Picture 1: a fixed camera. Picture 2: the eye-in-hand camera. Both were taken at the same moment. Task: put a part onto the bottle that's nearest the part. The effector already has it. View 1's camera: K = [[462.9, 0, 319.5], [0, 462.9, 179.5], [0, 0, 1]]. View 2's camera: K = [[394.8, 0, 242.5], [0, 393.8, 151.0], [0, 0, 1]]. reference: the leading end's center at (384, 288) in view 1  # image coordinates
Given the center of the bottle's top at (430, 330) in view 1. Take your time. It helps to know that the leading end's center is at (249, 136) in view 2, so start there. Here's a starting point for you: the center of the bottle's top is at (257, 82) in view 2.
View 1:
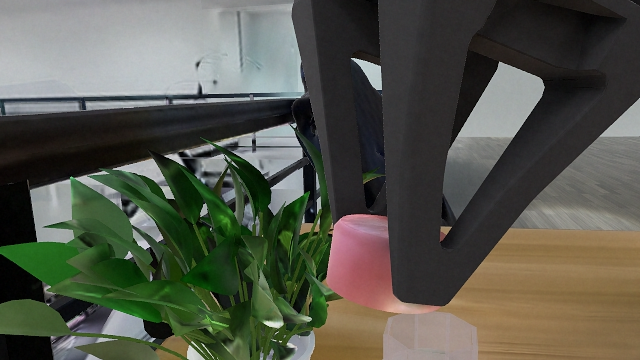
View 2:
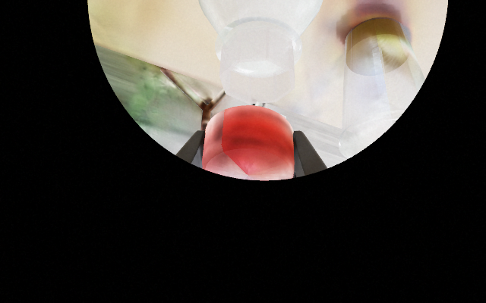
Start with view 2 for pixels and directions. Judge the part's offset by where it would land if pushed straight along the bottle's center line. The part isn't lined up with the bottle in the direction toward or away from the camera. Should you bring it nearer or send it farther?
Nearer

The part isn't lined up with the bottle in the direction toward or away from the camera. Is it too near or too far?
Too far

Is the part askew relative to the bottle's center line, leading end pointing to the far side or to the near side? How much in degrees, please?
10° to the far side

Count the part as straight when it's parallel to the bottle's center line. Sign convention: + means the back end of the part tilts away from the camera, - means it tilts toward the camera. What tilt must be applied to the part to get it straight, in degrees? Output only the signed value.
+10

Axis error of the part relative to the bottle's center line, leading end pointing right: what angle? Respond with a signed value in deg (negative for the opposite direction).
0
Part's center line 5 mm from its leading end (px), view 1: (387, 270)
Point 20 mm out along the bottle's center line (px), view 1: (431, 264)
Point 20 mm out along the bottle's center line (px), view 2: (256, 131)
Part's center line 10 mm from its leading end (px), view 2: (248, 158)
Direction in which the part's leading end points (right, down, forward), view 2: [0.03, -0.79, 0.61]
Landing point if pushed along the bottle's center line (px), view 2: (250, 104)
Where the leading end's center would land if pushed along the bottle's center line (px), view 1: (383, 335)

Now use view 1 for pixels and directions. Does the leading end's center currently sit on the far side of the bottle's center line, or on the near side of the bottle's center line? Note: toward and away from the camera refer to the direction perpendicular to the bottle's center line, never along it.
Near side

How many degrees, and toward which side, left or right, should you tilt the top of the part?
9 degrees, left

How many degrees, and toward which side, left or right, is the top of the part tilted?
9 degrees, right
